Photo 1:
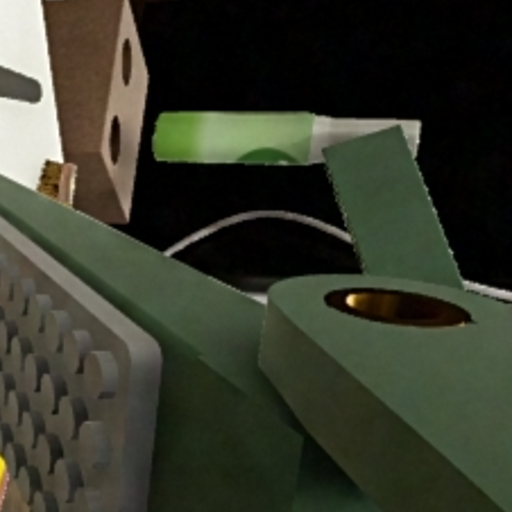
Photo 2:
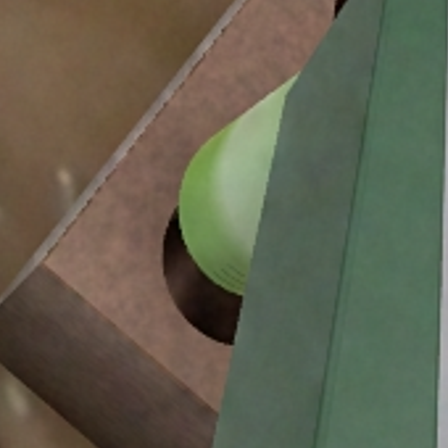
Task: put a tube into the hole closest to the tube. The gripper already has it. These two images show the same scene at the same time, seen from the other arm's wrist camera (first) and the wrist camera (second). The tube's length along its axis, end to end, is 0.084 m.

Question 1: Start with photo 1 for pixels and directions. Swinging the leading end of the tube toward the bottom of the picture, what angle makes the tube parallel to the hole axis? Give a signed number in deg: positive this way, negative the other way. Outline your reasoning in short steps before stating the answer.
Leading end at [157, 136]
50 mm back along its center line: [303, 140]
If it were straight, that would be at [304, 131]
The difference has a component of 9.0 px toward the bottom of the picture
At about 2.74 px/mm, that's 9.0 / 2.74 = 3.3 mm
Its tail end leans asin(3.3 / 50) = 4° that way, so its leading end points toward the top of the picture
=> +4

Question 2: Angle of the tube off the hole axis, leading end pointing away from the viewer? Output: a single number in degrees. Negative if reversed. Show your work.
If it were straight, the tube would be seen about 81° from end-on
It's seen about 80° from end-on
Its tail end leans 81 - 80 = 1° toward the viewer, so its leading end points away from the viewer
=> +1

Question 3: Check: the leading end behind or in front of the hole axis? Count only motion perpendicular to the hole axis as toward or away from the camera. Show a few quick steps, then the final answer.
Photo 1: leading end at [157, 136], hole at [115, 140]
Photo 2: leading end at [256, 211], hole at [246, 257]
Let g be the gap along the axis, d the offset away from photo 1's camera, and s the offset downward in photo 1
s ≈ -0.8 mm
In photo 1 it looks 15.7 mm out along the axis: 0.98 g + 0.2 d = 15.7
In photo 2 it looks -3.5 mm across the axis (down is positive): 0.66 d + 0.75 s = -3.5
Solving: g = 16.9 mm, d = -4.4 mm
=> in front
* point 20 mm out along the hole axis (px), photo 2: [300, 218]
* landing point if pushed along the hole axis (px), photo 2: [213, 244]
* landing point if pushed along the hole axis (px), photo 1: [112, 138]

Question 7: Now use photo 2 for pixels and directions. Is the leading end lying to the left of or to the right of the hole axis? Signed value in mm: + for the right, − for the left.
-4.3

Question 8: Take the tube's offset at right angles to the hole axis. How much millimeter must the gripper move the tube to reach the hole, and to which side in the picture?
4.3 mm to the right
